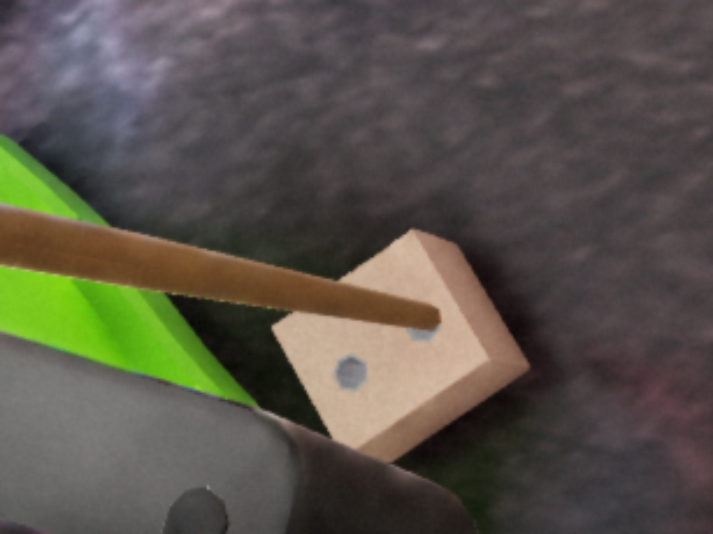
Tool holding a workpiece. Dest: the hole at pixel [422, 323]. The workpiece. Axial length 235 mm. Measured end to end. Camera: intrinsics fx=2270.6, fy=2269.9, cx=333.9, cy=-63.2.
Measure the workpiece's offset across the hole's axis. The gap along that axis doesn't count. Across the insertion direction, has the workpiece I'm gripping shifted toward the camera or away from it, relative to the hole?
It has shifted toward the camera.

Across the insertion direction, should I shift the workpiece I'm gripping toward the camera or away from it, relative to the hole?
I should shift it away from the camera.

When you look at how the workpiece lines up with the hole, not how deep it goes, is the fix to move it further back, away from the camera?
Yes
